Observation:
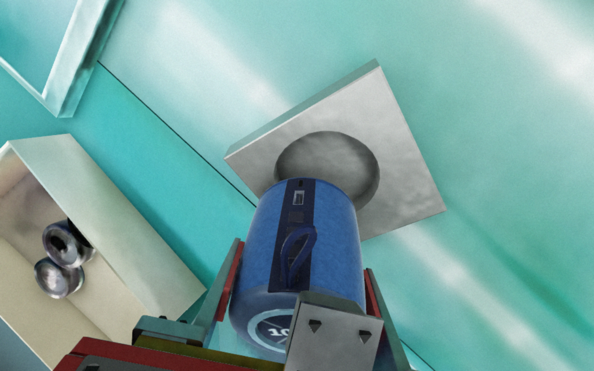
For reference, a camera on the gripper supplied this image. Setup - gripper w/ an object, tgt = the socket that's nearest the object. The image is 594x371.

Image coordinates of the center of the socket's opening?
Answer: [325, 179]
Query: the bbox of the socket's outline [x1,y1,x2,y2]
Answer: [273, 130, 379, 219]
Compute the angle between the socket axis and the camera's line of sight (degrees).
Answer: 35
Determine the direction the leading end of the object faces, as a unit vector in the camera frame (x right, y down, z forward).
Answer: [0.08, -0.63, 0.77]
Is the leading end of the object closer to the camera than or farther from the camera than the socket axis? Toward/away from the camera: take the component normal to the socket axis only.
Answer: farther
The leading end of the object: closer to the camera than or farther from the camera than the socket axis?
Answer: farther
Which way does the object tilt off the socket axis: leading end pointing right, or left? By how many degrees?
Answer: 1° right
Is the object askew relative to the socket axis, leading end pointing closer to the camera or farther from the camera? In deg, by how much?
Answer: 3° closer
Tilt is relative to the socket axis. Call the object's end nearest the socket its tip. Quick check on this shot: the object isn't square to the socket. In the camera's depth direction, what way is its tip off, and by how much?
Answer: Toward the camera, 3°
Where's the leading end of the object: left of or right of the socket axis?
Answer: left
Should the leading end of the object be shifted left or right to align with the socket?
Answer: right
